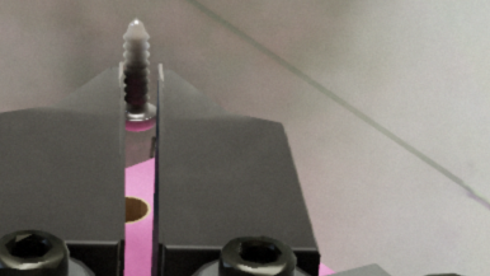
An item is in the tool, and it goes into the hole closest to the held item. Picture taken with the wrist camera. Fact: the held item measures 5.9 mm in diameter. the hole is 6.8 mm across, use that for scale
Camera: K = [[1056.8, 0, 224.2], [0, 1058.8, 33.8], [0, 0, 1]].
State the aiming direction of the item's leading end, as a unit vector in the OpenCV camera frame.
[-0.03, 0.93, 0.38]
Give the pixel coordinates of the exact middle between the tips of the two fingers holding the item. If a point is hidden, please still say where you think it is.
(136, 72)
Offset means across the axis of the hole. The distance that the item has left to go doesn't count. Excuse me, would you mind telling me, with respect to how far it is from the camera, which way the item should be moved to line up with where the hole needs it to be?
Farther from the camera
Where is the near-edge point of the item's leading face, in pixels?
(137, 135)
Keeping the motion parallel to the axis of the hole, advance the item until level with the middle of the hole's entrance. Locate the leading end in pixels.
(138, 224)
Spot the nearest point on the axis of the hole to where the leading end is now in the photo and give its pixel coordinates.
(122, 111)
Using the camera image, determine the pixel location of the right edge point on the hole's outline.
(148, 208)
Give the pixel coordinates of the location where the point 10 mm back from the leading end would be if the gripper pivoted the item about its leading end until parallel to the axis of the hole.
(135, 57)
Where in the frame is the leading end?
(136, 125)
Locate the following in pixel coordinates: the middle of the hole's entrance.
(124, 209)
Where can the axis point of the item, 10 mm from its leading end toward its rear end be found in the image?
(136, 56)
